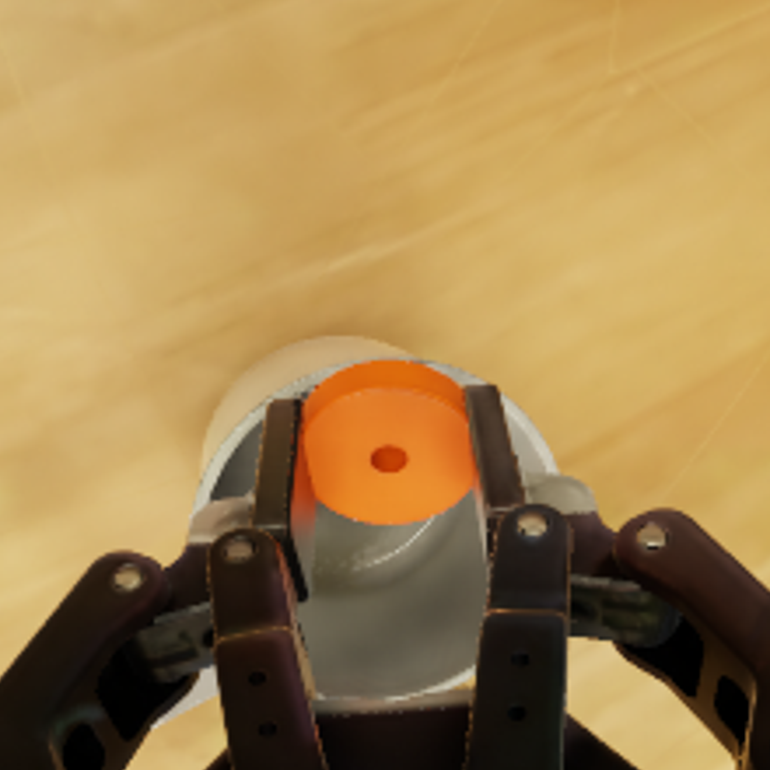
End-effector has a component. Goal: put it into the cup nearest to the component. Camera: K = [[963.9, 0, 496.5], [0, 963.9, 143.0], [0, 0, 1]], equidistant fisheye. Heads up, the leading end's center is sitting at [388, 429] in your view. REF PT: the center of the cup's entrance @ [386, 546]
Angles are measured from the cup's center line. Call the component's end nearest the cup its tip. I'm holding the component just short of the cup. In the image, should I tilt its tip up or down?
Down
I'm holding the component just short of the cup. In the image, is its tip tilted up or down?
Up
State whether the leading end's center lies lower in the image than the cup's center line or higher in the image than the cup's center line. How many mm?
30.1 mm higher
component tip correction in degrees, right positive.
-12
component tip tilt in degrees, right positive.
12
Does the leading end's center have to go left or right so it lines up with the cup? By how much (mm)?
0.8 mm right
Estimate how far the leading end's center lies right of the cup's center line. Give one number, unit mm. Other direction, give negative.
-0.8
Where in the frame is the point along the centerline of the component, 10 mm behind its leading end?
[389, 461]
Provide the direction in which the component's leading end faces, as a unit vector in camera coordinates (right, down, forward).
[-0.11, -0.39, 0.92]
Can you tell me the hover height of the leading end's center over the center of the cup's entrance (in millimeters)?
8.9
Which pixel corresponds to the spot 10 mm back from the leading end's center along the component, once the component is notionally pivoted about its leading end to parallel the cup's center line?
[400, 443]
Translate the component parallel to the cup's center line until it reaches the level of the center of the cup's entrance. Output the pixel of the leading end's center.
[378, 418]
